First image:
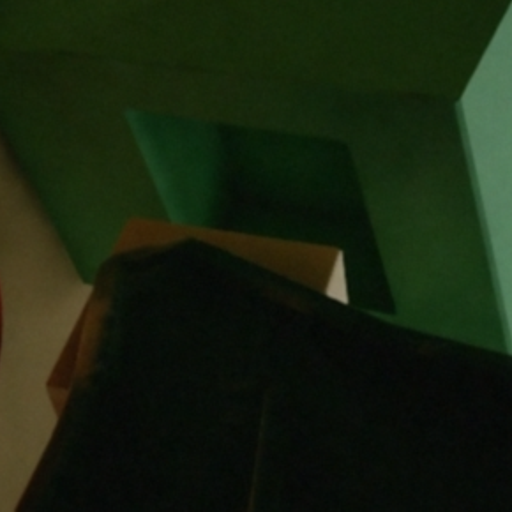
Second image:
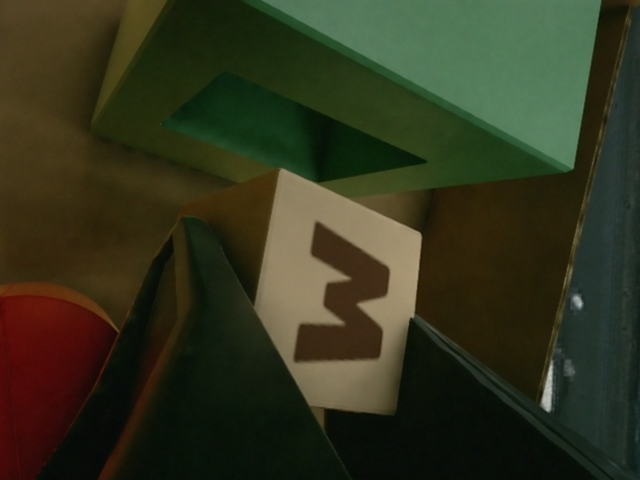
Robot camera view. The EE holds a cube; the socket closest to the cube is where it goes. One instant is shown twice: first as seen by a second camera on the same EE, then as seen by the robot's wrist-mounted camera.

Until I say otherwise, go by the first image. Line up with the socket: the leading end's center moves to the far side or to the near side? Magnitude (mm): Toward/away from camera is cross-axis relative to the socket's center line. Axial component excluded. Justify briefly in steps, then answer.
The first image: leading end at (246, 301), socket at (261, 213)
The second image: leading end at (298, 218), socket at (284, 142)
Let g be the gap along the axis, d the offset away from the first image's camera, and s the offset to the right in the first image
s ≈ 4.7 mm
In the first image it looks 11.8 mm out along the axis: 0.83 g + 0.55 d - 0.01 s = 11.8
In the second image it looks 5.3 mm across the axis (right is positive): 0.54 d + 0.84 s = 5.3
Solving: g = 12.6 mm, d = 2.5 mm
Answer: Near side, 2.5 mm
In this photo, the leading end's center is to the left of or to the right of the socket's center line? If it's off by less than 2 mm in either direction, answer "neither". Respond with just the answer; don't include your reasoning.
Right
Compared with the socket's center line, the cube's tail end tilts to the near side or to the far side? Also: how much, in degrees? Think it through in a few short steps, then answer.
If it were straight, the cube would be seen about 60° from end-on
It's seen about 54° from end-on
Its tail end leans 60 - 54 = 6° to the near side, so its leading end points to the far side
Answer: Near side, 6 deg
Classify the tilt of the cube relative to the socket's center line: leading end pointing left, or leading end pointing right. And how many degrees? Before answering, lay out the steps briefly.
Leading end at (246, 301)
10 mm back along its center line: (224, 356)
If it were straight, that would be at (214, 355)
The difference has a component of 9.2 px right
At about 7.29 px/mm, that's 9.2 / 7.29 = 1.3 mm
Its tail end leans asin(1.3 / 10) = 7° that way, so its leading end points left
Answer: Left, 7 deg
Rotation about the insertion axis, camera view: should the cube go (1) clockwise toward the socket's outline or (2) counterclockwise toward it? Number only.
2
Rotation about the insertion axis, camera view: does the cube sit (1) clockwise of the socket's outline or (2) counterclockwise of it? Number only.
1
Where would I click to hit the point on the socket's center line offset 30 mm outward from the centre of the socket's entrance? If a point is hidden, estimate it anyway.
(163, 372)
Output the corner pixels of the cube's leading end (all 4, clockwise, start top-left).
(128, 213), (343, 245), (358, 384), (164, 348)
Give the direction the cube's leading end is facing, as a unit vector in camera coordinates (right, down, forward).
[0.32, -0.67, 0.67]
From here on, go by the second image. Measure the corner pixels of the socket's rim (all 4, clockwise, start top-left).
(158, 125), (224, 69), (430, 162), (317, 183)
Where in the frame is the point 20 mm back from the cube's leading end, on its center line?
(278, 334)
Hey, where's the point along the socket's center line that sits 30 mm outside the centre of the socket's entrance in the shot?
(243, 311)
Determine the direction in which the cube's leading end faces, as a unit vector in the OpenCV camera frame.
[0.15, -0.95, 0.27]
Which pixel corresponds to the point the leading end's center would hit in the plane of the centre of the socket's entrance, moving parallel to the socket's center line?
(314, 149)
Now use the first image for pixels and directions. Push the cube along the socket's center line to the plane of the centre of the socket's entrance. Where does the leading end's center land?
(284, 238)
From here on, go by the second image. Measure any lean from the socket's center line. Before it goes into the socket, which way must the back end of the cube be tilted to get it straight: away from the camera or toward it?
The back end must be tilted 9° away from the camera.
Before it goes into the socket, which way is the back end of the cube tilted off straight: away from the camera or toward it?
The back end is tilted 9° toward the camera.
